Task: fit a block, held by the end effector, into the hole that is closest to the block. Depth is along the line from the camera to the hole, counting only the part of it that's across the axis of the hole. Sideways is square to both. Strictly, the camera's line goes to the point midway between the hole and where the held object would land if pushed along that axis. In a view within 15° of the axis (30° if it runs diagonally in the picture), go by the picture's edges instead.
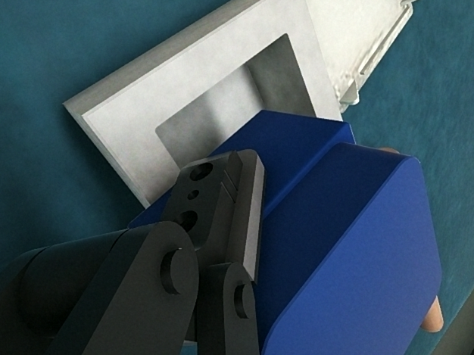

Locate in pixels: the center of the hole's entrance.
x=261, y=146
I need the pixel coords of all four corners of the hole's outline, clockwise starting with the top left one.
x=153, y=129, x=286, y=31, x=330, y=157, x=236, y=255
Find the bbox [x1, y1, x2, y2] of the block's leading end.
[125, 107, 312, 329]
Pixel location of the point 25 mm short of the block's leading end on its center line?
x=284, y=249
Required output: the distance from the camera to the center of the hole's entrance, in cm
12.6 cm
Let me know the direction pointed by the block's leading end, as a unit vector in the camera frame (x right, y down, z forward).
[-0.57, -0.16, 0.81]
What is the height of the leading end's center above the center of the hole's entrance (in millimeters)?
1.6
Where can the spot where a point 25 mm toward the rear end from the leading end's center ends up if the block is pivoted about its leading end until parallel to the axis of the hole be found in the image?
x=284, y=250
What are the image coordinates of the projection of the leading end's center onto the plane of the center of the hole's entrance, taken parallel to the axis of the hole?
x=237, y=219
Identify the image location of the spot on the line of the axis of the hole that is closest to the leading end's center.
x=263, y=147
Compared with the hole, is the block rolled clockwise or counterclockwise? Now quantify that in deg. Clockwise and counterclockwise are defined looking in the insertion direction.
0°
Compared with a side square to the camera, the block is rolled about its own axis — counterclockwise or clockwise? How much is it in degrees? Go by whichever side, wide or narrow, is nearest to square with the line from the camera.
19° clockwise
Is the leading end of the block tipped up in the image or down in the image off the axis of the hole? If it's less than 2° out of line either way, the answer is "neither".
neither
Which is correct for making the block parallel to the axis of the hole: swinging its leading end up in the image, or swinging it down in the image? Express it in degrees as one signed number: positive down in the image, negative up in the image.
-1
